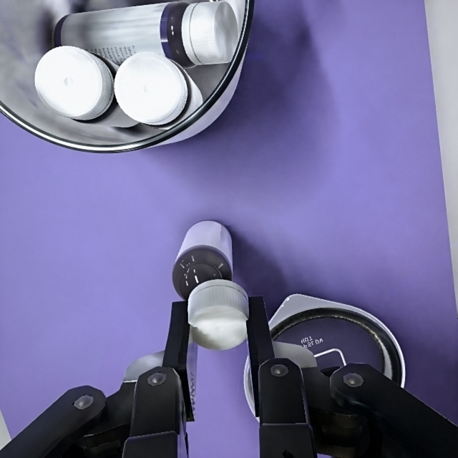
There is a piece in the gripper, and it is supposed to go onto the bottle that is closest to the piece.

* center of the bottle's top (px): [200, 285]
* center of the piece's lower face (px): [218, 302]
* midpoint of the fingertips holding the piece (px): [220, 321]
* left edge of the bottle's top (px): [179, 283]
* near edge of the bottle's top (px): [202, 265]
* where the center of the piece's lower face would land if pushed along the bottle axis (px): [218, 295]
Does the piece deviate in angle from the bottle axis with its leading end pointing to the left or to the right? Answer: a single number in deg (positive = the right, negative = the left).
-4.1
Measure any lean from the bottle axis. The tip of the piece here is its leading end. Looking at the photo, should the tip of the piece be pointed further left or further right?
It should be pointed further right.
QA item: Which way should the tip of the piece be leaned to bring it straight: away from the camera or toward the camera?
The tip should be leaned 19.9° away from the camera.
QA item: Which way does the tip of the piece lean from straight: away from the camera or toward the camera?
The tip leans 19.9° toward the camera.
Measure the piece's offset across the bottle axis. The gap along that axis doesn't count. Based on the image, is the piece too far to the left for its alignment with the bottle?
No
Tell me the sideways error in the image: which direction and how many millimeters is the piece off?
Right, 7 mm
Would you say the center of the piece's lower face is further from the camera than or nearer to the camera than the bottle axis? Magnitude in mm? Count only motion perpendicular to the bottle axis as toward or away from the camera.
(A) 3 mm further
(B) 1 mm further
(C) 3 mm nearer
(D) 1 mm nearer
A
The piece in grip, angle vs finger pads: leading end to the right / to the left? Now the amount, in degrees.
0.2° right
